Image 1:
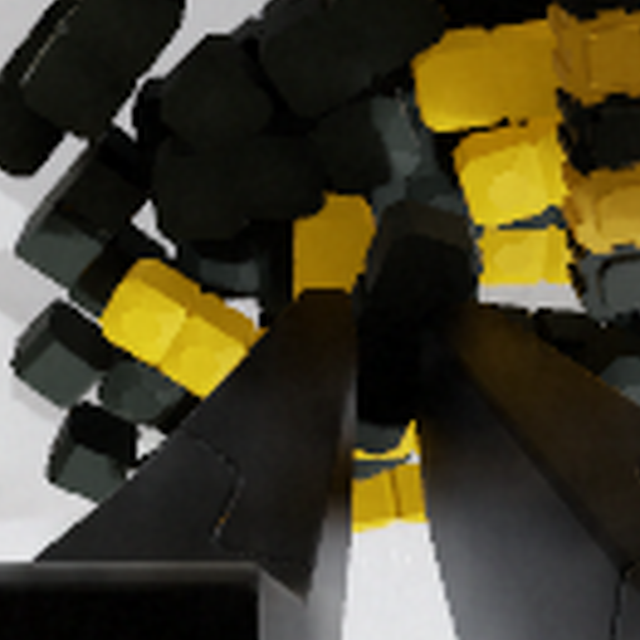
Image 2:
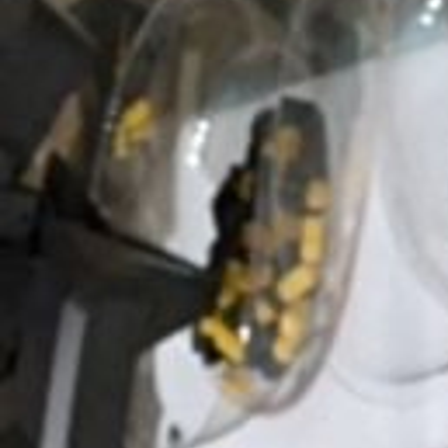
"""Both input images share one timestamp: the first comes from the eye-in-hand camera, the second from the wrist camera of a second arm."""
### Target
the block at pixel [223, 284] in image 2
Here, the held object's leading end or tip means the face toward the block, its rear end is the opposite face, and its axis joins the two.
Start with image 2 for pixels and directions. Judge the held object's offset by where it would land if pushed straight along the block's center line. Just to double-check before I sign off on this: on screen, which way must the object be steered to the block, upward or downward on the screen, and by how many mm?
Upward, 1.2 mm
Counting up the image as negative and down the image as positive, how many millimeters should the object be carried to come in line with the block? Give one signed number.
-1.2 mm
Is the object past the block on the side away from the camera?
No
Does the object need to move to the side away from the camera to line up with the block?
Yes
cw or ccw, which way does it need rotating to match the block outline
ccw
